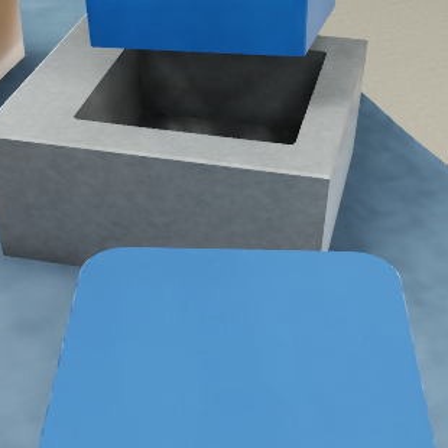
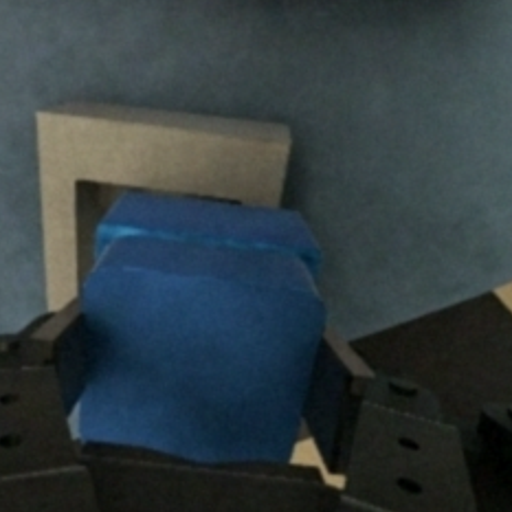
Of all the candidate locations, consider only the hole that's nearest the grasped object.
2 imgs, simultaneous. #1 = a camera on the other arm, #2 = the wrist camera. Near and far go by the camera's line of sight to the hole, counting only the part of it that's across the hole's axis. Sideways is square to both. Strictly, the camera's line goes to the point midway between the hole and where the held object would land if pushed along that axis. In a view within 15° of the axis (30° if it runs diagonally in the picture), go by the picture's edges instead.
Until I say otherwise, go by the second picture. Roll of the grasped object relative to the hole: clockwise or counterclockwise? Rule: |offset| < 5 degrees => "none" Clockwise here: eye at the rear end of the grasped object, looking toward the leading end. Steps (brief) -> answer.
Across its leading end, its midline runs from (117,272) to (284,292)
Matched to the hole, that would run from (117,273) to (284,291)
So it's rolled about 1° clockwise
Final answer: none
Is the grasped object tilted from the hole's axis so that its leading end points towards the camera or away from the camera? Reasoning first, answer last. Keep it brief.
If it were straight, the grasped object would be seen about 29° from end-on
It's seen about 25° from end-on
Its rear end leans 29 - 25 = 4° towards the camera, so its leading end points away from the camera
Final answer: Away
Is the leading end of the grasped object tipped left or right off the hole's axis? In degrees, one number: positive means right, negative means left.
-6
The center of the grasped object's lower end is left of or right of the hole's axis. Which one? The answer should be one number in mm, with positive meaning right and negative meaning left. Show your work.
Leading end at (200,282), hole at (152,266)
Gap along the axis ≈ 9.1 mm
Pushed straight in, it lands at (204,271)
Its miss has a component of 49.5 px right
Scale that way ≈ 2.49 px/mm
Offset = 49.5 / 2.49 = 19.9 mm
Final answer: 19.9
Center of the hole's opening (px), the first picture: (207,83)
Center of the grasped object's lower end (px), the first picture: (220,24)
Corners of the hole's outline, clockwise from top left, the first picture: (136,32), (327,51), (294,145), (70,118)
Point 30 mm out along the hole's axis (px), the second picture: (130,303)
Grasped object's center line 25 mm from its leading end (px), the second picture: (198,315)
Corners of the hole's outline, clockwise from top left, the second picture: (74,177), (242,200), (222,345), (78,320)
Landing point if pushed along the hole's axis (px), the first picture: (219,54)
